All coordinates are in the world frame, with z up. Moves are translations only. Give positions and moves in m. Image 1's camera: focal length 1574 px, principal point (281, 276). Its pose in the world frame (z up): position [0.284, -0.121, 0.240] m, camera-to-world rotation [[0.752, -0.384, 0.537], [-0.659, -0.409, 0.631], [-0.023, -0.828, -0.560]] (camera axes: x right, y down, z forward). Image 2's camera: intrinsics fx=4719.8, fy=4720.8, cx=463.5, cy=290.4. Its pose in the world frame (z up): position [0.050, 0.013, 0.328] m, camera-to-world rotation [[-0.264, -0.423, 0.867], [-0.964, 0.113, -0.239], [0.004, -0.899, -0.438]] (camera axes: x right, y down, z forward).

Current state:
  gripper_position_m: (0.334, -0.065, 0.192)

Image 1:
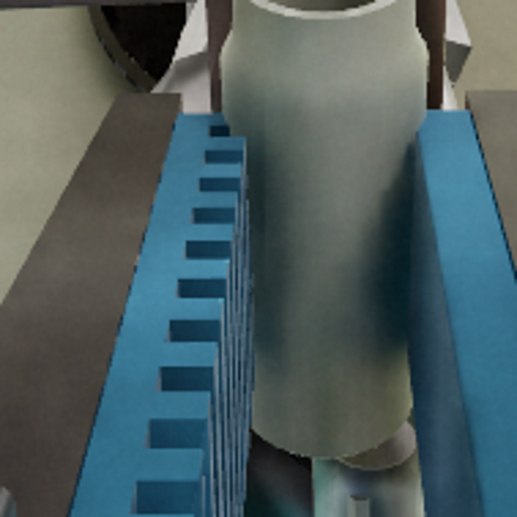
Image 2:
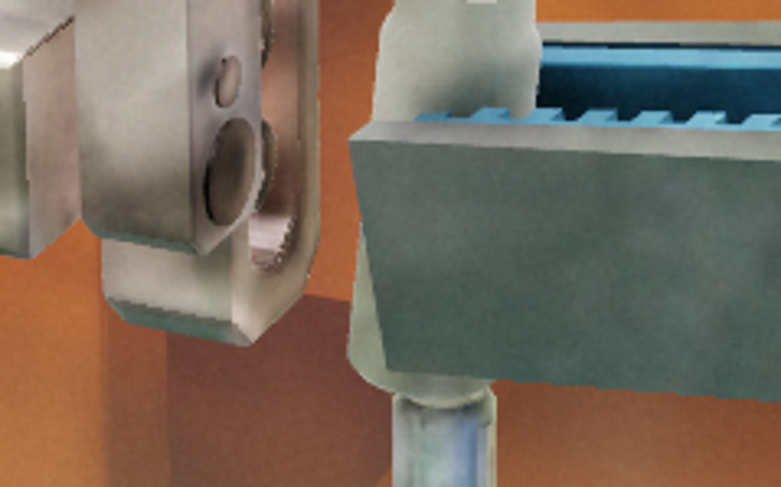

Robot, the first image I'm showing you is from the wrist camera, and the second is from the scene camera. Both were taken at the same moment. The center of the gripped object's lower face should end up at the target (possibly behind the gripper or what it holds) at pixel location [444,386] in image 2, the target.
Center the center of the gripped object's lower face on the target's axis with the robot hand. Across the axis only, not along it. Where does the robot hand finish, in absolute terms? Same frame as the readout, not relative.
(0.336, -0.067, 0.192)
